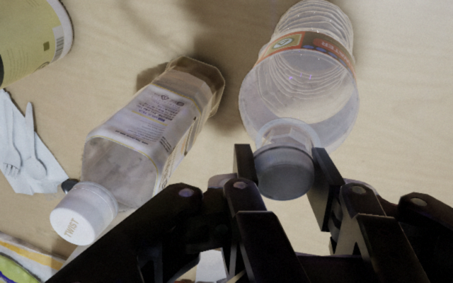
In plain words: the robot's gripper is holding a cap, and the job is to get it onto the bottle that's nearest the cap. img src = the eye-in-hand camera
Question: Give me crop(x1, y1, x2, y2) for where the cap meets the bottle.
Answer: crop(250, 100, 350, 200)
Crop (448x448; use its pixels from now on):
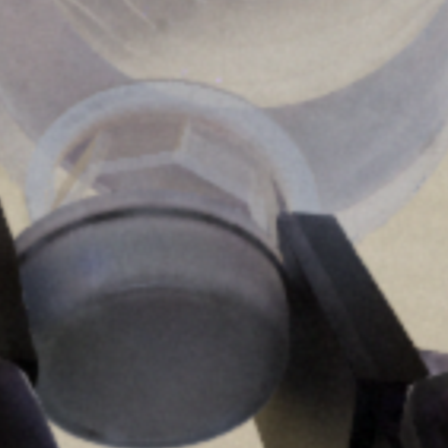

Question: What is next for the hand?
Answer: Tilt the cap's back end 15° to the left and 5° nearer to the camera, pivoting on its leading end. Shift the cap 1.5 mm to the right and 2.8 mm nearer to the camera. Then guide it straight on.

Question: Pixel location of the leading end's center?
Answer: (136, 290)

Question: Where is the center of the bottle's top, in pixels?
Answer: (161, 251)

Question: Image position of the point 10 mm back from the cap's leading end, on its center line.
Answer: (147, 360)

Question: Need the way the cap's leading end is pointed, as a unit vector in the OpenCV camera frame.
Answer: [0.01, -0.63, 0.78]

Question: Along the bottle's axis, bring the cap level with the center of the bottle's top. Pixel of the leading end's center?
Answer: (141, 269)
